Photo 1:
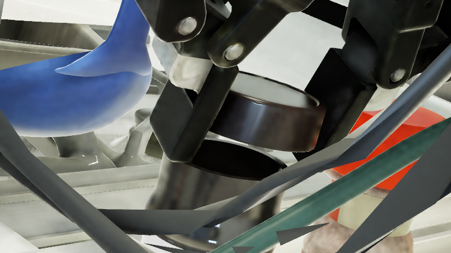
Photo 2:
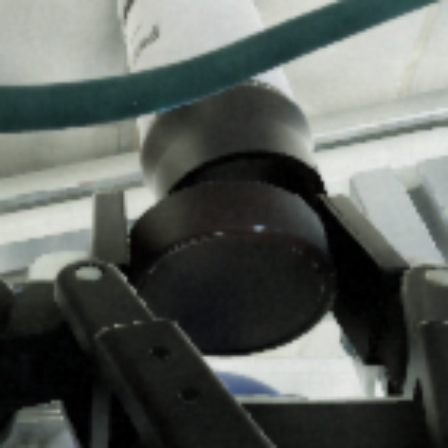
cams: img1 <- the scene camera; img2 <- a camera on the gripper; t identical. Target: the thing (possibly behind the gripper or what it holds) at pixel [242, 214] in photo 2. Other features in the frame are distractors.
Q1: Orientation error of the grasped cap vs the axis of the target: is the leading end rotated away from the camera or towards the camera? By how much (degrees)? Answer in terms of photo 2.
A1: Away, 1°
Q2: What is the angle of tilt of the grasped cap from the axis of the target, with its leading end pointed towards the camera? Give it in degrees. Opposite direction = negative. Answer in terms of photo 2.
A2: -1
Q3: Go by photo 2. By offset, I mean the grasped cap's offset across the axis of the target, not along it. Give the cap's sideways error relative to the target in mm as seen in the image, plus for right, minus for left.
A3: -6.5 mm
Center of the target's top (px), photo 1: [227, 157]
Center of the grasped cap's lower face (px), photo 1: [246, 127]
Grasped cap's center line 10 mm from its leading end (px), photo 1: [255, 97]
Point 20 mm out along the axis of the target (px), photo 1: [240, 96]
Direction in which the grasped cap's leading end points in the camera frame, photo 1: [-0.26, 0.94, 0.22]
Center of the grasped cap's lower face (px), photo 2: [223, 250]
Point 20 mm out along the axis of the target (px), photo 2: [262, 282]
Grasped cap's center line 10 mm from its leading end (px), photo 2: [228, 286]
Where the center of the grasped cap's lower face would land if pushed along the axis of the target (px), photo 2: [215, 220]
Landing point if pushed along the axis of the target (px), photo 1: [240, 155]
